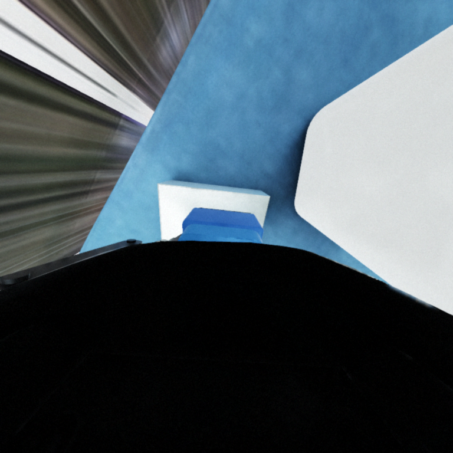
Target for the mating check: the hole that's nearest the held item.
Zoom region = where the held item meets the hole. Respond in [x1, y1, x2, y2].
[170, 170, 290, 290]
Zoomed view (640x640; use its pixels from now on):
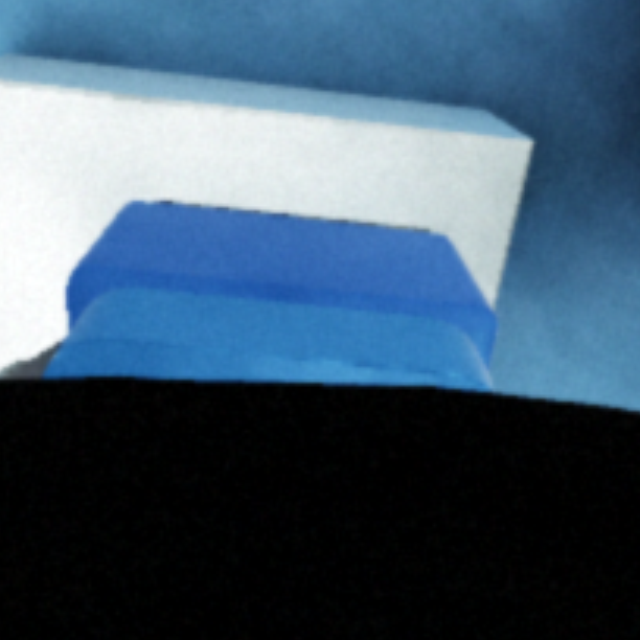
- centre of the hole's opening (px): (285, 354)
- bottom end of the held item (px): (273, 365)
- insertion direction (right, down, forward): [-0.02, -0.39, 0.92]
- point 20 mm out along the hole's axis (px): (284, 398)
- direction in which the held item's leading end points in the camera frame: [0.00, -0.39, 0.92]
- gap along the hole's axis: 15.0 mm
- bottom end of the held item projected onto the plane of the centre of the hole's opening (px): (274, 334)
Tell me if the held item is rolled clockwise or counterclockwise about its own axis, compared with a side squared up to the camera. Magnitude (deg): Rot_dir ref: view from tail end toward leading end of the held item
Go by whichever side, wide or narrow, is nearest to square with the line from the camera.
clockwise, 2°
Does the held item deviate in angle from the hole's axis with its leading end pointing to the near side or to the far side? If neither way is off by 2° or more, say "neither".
neither
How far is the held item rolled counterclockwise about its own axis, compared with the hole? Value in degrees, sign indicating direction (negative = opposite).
0
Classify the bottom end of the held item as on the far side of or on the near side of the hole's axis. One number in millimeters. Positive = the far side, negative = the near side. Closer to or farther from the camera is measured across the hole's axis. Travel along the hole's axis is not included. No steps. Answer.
-5.1
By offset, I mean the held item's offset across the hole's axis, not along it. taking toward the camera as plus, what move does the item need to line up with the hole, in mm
-5.1 mm
